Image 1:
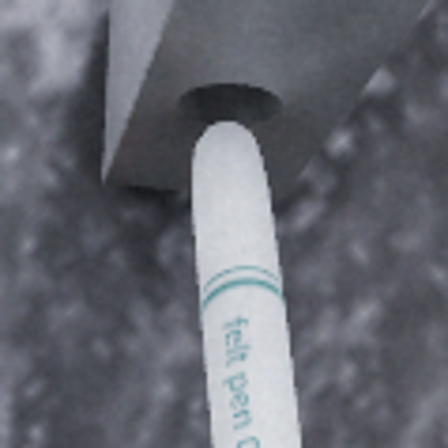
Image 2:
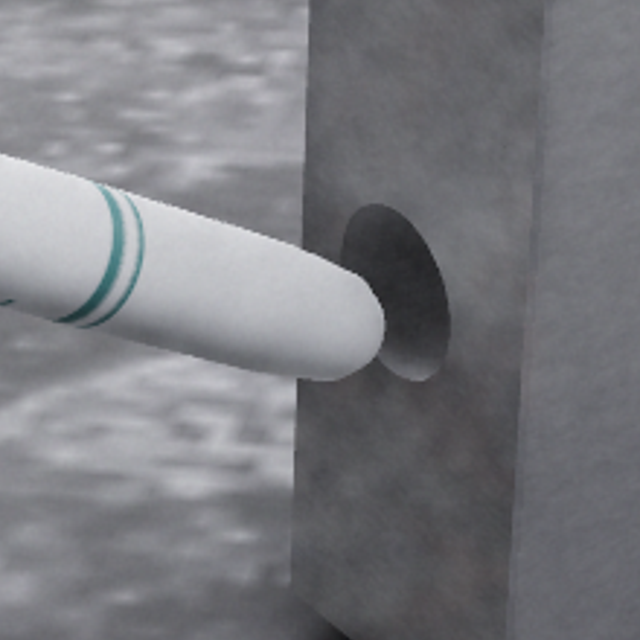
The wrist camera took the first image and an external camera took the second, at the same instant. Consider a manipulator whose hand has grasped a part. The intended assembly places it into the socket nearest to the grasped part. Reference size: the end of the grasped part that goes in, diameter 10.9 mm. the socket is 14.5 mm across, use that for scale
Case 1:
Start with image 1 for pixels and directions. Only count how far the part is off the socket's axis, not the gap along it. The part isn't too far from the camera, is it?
Yes, it is.
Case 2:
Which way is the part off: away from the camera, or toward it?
away
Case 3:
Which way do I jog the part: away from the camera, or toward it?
toward
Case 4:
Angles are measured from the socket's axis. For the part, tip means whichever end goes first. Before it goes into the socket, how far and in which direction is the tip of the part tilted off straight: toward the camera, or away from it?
30.1° away from the camera
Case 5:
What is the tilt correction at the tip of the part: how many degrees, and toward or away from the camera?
30.1° toward the camera
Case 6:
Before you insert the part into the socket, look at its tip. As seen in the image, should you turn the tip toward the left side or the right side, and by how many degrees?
The right side, 6.6 degrees
